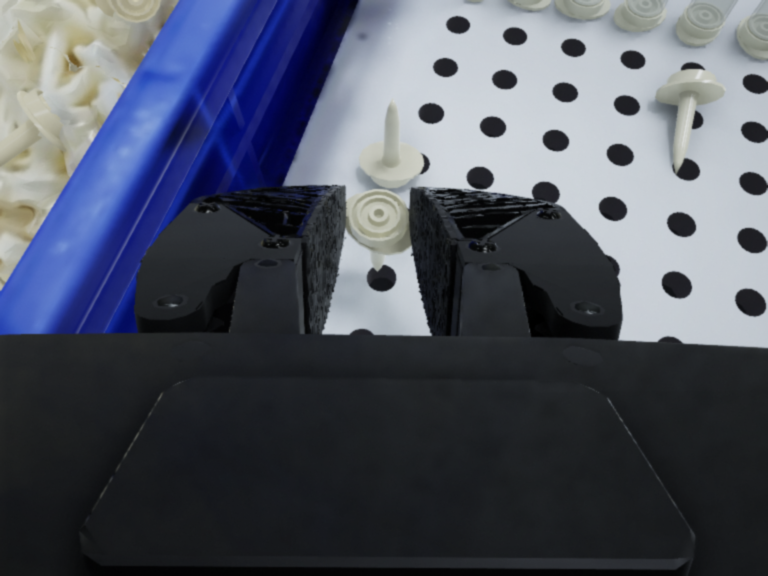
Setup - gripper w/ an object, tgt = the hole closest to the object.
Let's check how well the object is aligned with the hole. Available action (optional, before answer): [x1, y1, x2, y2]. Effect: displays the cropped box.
[320, 210, 420, 310]
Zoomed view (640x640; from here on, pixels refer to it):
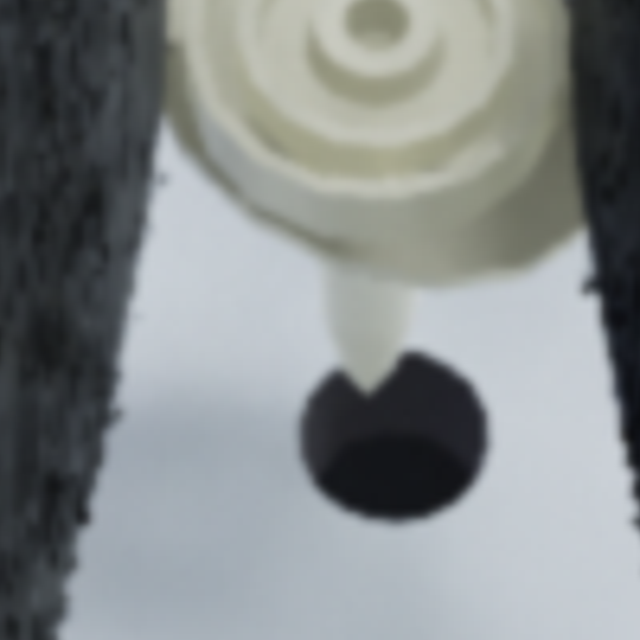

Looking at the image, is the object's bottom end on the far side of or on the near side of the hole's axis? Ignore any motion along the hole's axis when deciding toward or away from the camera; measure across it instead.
Far side

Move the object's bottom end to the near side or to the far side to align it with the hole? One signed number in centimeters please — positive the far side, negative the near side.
-0.16

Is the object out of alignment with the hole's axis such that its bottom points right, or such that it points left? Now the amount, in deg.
Left, 1 degree

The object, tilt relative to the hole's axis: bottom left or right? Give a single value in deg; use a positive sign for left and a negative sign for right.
1
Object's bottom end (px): (366, 394)
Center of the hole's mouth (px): (394, 435)
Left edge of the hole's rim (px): (298, 436)
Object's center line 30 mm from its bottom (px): (373, 118)
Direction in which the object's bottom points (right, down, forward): [-0.02, 0.40, 0.92]
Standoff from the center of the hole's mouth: 0.17 cm
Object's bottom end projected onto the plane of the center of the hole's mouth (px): (366, 407)
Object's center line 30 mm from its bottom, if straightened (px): (359, 120)
